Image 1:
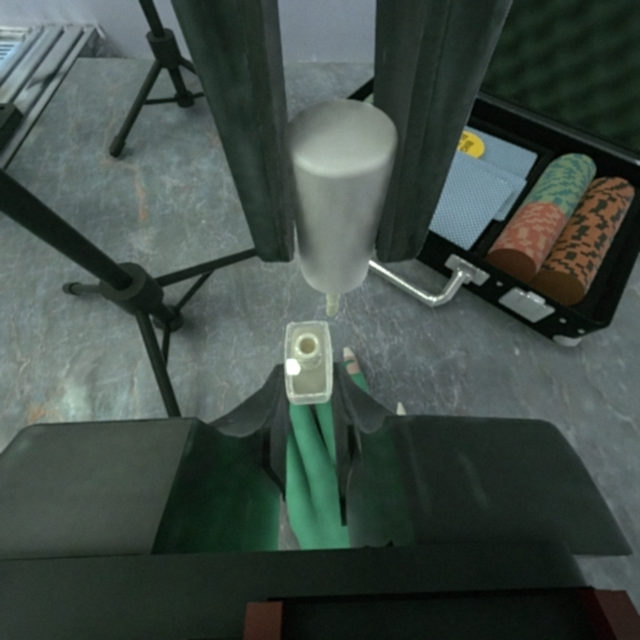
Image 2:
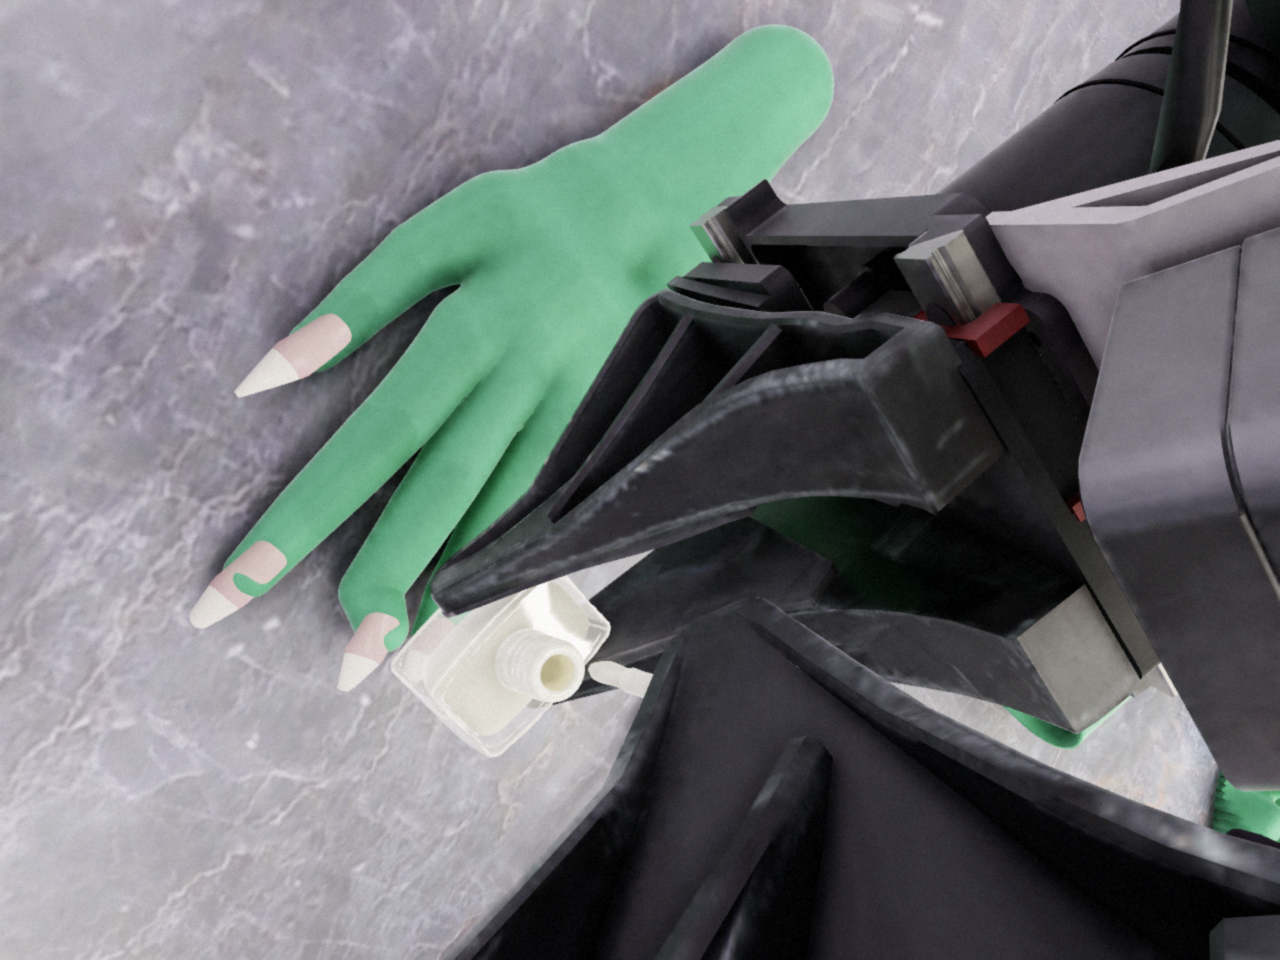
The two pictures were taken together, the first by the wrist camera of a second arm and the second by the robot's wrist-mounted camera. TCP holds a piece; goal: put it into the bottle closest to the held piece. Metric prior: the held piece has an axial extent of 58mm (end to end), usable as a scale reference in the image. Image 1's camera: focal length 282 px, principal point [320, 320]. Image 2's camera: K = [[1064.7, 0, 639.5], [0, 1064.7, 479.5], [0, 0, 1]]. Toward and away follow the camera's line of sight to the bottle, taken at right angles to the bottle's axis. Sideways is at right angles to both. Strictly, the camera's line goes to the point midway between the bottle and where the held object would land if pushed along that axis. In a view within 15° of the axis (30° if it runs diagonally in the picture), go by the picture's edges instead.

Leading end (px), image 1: [332, 313]
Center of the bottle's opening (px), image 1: [307, 345]
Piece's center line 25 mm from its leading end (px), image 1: [334, 270]
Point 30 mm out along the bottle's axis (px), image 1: [304, 315]
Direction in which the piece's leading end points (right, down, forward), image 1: [0.02, 0.39, 0.92]
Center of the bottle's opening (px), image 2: [558, 672]
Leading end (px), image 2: [594, 668]
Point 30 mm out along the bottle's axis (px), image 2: [645, 701]
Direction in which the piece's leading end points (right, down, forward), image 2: [-0.53, -0.02, 0.85]
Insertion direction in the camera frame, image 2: [-0.52, 0.00, 0.86]
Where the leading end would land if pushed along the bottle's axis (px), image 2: [522, 645]
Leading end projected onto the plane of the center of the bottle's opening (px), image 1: [329, 340]

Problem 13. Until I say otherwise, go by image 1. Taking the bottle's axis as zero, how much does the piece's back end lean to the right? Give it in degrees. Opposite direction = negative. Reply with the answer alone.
-2

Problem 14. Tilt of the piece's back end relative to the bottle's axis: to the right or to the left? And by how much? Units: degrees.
2° left

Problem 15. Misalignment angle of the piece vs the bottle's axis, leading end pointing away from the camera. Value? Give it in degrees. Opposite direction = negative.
0

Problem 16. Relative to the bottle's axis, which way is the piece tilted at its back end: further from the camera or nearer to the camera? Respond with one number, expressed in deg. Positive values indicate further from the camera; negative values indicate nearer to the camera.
0

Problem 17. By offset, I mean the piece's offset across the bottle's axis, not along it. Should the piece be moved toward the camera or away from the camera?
toward the camera

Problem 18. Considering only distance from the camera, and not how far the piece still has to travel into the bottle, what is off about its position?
It is too far from the camera
